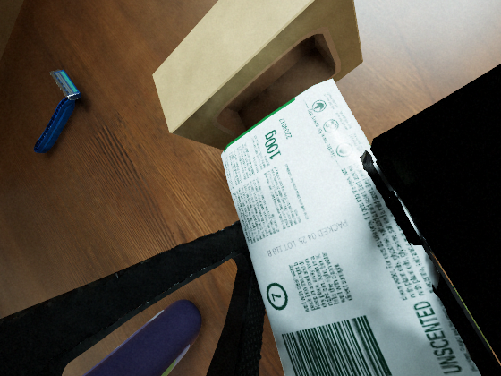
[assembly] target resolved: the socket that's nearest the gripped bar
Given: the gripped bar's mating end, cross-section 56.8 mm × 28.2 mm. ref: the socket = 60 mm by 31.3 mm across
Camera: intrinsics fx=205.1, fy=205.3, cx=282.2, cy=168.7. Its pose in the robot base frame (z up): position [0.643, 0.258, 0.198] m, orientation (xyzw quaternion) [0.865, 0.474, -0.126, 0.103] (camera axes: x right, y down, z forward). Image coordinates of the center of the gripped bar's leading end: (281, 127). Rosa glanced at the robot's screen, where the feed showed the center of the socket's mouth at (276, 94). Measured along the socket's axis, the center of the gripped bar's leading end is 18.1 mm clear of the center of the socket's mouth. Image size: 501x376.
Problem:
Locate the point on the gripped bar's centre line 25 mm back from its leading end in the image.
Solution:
(303, 178)
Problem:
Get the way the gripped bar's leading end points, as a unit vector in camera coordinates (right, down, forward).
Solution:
[-0.35, -0.87, 0.35]
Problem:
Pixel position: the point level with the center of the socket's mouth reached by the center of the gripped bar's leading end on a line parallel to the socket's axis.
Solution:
(264, 98)
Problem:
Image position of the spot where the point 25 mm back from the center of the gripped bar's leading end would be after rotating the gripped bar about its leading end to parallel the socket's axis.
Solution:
(307, 176)
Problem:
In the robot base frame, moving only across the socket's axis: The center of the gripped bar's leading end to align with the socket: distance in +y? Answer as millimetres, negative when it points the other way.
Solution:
5.0
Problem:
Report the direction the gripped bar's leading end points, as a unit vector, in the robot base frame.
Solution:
[-0.96, 0.08, -0.27]
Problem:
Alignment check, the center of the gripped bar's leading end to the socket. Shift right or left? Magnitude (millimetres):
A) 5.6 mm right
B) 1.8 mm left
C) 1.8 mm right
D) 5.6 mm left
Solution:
A
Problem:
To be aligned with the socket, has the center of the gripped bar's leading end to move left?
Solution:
no
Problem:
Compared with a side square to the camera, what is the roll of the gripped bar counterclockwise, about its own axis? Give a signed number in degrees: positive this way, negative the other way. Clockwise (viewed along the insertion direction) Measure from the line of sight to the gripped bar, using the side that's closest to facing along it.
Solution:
17
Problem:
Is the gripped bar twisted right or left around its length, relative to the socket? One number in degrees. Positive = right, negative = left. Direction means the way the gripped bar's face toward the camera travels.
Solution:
-1
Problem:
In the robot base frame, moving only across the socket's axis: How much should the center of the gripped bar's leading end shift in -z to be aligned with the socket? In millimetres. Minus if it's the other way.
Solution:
3.3
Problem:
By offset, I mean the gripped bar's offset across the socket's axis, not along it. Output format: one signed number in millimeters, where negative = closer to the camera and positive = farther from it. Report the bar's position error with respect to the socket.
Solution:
-2.4
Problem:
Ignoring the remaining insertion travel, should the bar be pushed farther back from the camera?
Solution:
Yes.
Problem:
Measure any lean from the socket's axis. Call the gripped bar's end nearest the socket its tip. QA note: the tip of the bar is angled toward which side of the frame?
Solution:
Right
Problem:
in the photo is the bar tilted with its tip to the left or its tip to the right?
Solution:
right
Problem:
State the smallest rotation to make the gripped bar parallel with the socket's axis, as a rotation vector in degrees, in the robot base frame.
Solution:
[-1, 1, 4]
